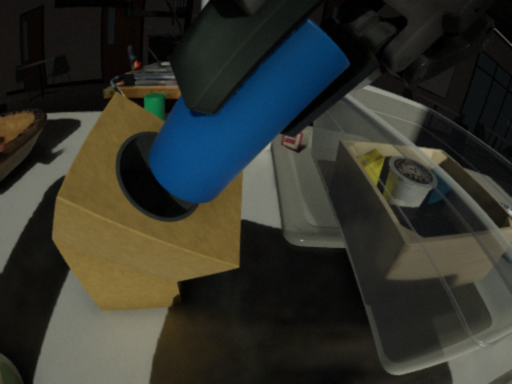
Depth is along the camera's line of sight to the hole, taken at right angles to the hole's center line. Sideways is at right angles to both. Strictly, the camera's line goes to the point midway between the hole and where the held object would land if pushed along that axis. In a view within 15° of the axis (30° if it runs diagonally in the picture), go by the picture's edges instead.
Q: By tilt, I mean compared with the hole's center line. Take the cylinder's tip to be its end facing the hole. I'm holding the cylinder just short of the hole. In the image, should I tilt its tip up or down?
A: Up
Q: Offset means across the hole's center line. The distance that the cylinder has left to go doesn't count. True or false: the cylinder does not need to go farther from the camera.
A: True
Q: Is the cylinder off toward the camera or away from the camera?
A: away from the camera
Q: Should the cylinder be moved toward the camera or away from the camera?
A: toward the camera
